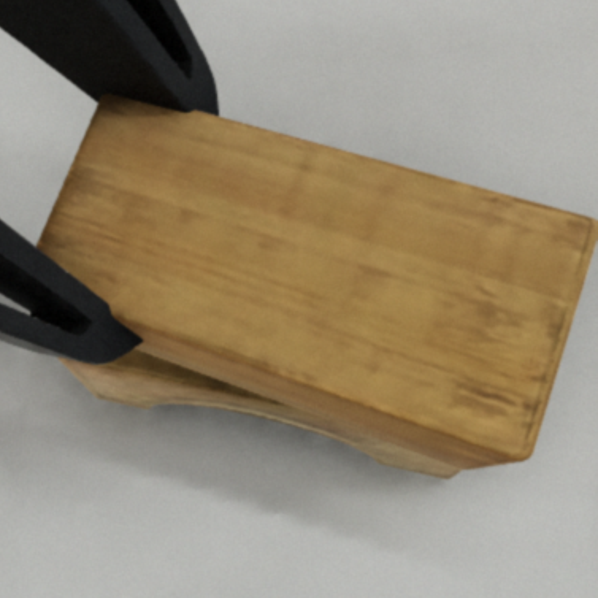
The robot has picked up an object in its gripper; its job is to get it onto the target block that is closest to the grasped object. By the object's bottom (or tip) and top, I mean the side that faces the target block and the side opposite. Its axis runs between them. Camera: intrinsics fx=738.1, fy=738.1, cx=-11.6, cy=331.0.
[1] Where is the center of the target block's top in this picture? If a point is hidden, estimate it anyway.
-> (270, 303)

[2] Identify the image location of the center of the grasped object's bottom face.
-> (271, 290)

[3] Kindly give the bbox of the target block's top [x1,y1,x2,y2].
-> [51, 191, 531, 452]

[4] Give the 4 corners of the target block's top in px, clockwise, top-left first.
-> (100, 191), (531, 238), (500, 452), (51, 357)

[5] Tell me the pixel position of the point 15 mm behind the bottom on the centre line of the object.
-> (293, 253)

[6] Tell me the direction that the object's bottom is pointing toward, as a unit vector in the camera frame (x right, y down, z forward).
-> [0.19, 0.24, 0.95]

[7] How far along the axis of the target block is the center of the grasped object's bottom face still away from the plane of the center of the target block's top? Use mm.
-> 6 mm

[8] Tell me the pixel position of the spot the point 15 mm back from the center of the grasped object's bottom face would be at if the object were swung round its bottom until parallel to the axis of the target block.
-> (269, 245)

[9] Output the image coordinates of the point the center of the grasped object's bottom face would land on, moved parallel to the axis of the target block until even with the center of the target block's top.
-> (271, 304)

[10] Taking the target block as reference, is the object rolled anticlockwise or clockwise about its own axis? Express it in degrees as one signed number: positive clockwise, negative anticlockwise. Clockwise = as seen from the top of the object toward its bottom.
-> +7

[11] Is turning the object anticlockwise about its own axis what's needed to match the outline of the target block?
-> yes

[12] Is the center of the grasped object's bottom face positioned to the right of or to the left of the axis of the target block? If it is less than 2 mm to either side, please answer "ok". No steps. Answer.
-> ok

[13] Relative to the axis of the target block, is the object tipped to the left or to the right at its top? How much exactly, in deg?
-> right, 10°

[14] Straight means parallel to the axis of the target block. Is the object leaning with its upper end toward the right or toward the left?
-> Its upper end is leaning toward the right.

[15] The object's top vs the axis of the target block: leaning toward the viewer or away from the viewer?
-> toward

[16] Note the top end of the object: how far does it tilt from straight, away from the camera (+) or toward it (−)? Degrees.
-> -5°
